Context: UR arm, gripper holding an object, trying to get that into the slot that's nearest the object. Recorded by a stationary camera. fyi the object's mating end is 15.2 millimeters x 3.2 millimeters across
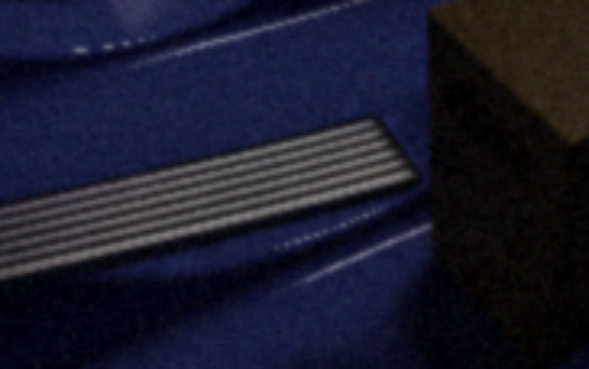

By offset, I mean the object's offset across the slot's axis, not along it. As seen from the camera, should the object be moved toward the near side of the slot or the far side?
near
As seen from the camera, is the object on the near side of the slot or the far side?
far
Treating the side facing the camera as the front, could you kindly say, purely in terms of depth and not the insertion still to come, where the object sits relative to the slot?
Behind it
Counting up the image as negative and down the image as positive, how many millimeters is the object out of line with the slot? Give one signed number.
-2.7 mm
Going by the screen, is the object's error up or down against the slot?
The error is up on the screen.
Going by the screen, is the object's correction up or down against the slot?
The correction is down on the screen.
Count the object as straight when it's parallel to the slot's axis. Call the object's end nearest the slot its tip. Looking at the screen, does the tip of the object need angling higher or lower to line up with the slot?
Higher
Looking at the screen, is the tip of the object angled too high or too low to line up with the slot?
Too low
